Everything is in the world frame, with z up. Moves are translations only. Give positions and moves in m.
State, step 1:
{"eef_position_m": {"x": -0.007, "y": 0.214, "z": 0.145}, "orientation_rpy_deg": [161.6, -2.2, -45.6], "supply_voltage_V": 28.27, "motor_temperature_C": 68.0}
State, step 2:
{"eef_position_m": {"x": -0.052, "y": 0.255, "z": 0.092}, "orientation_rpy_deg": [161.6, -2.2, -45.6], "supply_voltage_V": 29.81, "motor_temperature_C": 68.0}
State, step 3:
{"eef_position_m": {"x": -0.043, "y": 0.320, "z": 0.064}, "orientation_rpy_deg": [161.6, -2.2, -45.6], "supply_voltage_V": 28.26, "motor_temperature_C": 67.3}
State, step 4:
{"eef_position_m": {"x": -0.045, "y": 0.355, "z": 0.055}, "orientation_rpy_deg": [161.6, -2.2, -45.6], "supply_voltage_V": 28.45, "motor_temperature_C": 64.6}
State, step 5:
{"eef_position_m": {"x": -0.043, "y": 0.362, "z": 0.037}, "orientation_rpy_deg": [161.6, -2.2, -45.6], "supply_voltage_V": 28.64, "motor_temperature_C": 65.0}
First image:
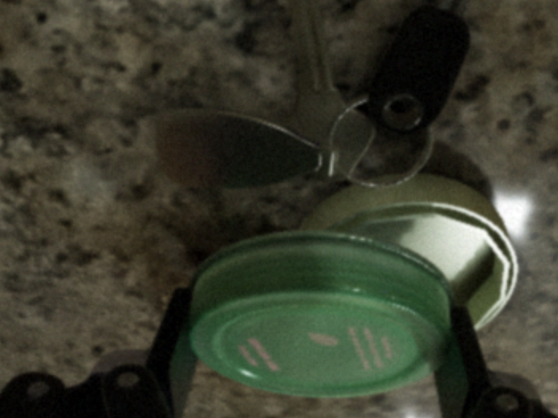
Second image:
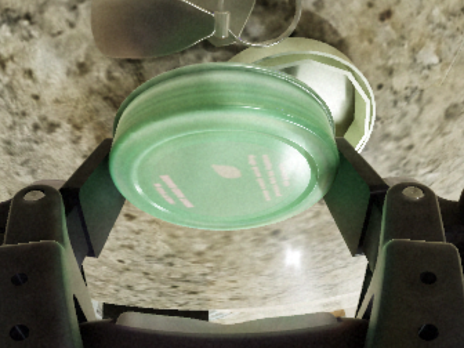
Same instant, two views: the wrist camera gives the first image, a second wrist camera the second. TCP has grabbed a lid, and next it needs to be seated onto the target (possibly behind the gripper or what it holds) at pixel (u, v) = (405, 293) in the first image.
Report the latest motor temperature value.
65.0 C
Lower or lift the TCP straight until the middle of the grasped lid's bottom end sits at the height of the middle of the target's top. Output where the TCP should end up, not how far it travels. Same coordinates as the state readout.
{"x": -0.043, "y": 0.362, "z": 0.029}
